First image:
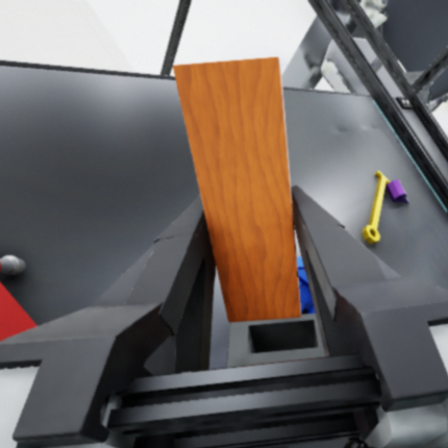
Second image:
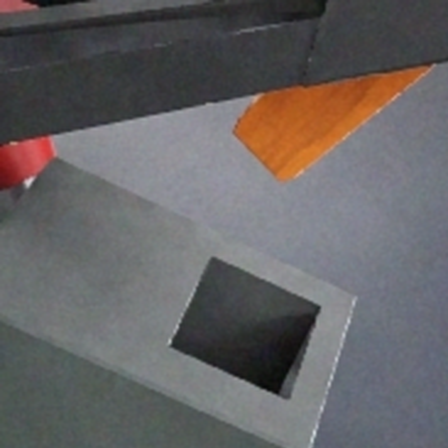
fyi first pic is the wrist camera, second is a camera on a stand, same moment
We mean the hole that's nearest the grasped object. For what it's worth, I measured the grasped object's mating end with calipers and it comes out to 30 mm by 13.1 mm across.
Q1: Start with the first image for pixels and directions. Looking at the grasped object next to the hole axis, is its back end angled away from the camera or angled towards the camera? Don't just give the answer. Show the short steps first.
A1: If it were straight, the grasped object would be seen about 42° from end-on
It's seen about 63° from end-on
Its back end leans 63 - 42 = 21° away from the camera, so its leading end points towards the camera
Answer: away

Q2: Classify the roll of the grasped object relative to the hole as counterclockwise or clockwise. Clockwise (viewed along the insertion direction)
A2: clockwise

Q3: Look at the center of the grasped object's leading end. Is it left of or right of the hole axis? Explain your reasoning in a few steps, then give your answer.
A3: Leading end at (265,315), hole at (282,336)
Gap along the axis ≈ 26.1 mm
Pushed straight in, it lands at (272,350)
Its miss has a component of 12.0 px left
Scale that way ≈ 2.03 px/mm
Offset = 12.0 / 2.03 = 5.9 mm
Answer: left

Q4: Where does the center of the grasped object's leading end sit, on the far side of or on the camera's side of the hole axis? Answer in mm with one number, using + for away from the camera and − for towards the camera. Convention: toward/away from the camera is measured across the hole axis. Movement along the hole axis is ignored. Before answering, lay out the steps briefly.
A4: The first image: leading end at (265,315), hole at (282,336)
The second image: leading end at (275,129), hole at (248,324)
Let g be the gap along the axis, d the offset away from the first image's camera, and s the offset to the right in the first image
s ≈ -5.9 mm
In the first image it looks 9.7 mm out along the axis: 0.61 g + 0.79 d + 0.02 s = 9.7
In the second image it looks 25.9 mm out along the axis: 0.91 g + 0.05 d - 0.4 s = 25.9
Solving: g = 26.3 mm, d = -7.9 mm
Answer: -7.9

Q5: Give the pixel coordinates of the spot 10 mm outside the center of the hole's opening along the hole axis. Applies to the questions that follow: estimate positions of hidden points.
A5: (280,323)

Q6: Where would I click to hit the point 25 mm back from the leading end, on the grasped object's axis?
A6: (258,258)

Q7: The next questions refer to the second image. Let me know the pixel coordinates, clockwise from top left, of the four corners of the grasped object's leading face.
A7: (268,77), (318,129), (283,186), (228,129)

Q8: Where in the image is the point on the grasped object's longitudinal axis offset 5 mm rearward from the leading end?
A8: (301,106)

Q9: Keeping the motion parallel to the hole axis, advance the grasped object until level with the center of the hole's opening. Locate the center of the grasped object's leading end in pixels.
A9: (202,287)

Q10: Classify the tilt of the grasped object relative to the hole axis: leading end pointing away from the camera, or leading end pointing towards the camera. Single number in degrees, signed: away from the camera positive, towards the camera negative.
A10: -1

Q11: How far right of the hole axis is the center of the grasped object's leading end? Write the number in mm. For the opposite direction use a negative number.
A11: -8.1

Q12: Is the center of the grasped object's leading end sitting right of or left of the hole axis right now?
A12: left
